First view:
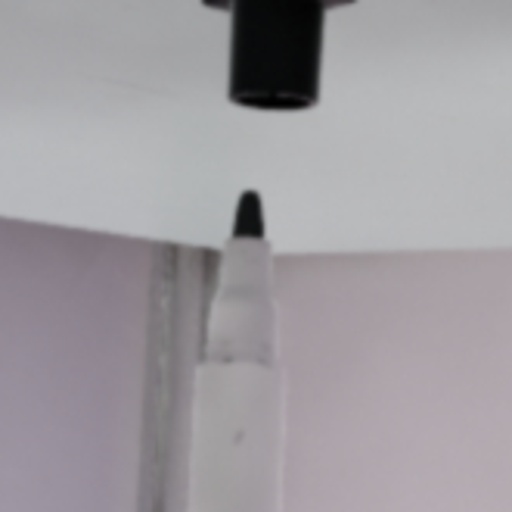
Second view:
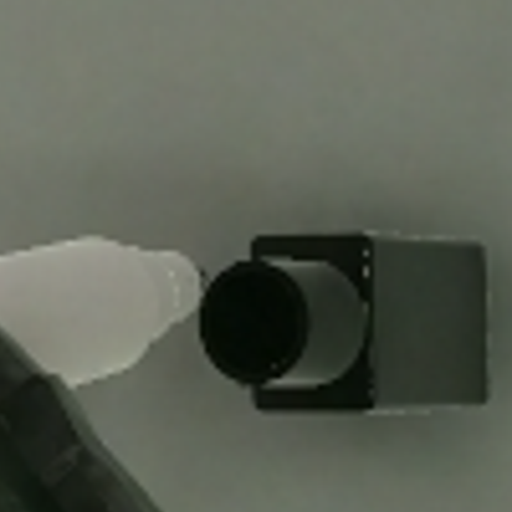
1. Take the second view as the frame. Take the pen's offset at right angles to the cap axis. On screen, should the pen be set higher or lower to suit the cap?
lower

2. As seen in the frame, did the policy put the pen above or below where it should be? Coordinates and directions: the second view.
Above

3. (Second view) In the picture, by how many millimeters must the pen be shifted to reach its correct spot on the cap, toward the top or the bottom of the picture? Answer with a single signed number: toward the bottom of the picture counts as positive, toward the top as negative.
+3.1 mm

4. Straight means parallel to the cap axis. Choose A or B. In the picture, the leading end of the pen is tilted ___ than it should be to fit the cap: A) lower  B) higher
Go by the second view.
B

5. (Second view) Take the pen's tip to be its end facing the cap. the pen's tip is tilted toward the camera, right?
no
